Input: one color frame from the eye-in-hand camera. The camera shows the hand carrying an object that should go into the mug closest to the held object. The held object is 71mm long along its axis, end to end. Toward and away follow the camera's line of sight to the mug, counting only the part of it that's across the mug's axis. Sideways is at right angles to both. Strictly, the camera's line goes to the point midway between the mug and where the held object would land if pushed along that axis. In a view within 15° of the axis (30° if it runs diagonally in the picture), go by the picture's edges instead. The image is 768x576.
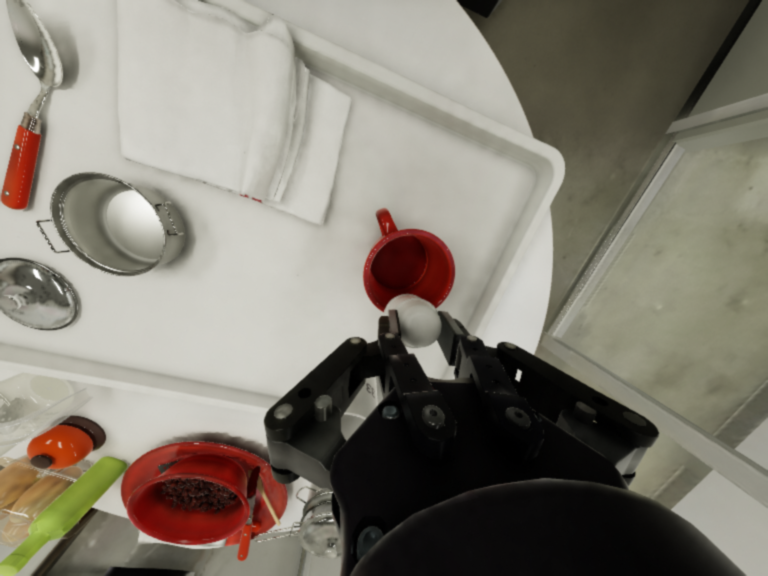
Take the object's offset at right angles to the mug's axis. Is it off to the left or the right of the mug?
left
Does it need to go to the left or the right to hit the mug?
right
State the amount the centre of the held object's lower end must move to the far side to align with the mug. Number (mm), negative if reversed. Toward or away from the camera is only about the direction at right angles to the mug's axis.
-29.2
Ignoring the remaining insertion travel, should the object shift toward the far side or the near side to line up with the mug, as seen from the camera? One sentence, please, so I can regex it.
It should shift toward the near side.
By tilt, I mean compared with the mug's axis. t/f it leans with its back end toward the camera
true
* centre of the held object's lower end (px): [407, 317]
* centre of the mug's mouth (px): [410, 277]
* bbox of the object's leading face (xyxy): [383, 293, 430, 341]
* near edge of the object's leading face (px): [394, 297]
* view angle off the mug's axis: 19 degrees
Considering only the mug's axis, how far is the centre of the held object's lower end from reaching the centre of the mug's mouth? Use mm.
Unclear from this far: roughly 11 to 35 mm. A closer look would settle it.
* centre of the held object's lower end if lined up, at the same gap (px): [413, 281]
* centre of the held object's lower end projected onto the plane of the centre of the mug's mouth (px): [404, 311]
